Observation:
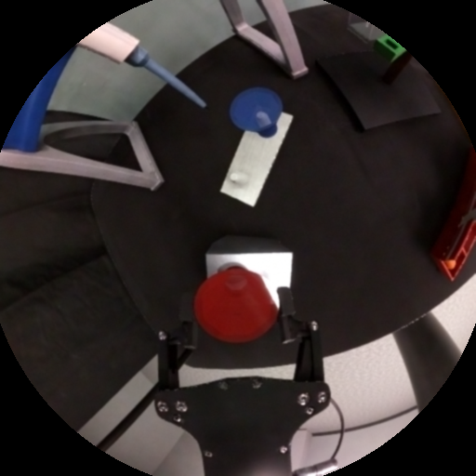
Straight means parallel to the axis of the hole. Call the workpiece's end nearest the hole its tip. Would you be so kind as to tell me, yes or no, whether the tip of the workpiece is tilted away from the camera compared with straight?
Yes
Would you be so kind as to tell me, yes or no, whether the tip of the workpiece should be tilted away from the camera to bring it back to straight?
No
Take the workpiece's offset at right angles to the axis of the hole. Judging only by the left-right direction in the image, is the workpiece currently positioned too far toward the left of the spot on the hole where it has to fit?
No
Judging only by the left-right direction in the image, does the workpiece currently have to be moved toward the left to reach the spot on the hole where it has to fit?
Yes
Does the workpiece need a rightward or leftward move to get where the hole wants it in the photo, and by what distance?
Leftward, 2.9 mm
